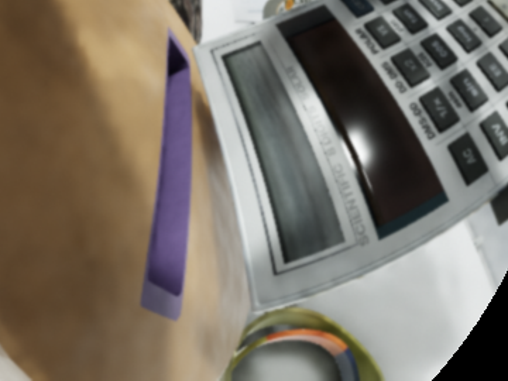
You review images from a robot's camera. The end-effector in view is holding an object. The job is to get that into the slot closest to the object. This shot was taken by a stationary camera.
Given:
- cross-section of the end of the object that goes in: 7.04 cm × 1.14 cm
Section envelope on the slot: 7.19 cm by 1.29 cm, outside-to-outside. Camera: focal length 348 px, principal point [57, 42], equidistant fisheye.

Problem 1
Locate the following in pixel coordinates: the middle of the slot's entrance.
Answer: [178, 137]
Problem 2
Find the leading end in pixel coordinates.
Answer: [224, 161]
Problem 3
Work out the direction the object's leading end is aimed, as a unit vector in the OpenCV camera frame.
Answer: [-0.87, 0.34, 0.36]
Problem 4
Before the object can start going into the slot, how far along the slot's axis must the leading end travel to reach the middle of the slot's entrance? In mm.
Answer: 7.6 mm
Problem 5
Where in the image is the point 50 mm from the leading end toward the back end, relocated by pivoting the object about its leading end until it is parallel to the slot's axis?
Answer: [423, 68]
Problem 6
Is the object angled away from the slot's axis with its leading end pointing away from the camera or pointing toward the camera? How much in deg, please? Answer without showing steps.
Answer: toward, 14 degrees
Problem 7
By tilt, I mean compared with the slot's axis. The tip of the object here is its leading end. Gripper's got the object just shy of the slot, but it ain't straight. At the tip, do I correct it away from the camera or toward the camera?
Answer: Away
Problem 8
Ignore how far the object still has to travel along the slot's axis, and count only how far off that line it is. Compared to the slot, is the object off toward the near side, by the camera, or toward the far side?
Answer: Toward the far side, 3.8 mm.
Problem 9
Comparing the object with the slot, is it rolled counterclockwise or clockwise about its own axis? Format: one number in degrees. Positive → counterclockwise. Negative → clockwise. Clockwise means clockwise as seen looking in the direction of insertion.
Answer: 10
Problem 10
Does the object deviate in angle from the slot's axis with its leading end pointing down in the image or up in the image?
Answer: up
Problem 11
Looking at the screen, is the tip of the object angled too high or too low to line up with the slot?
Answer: Too high
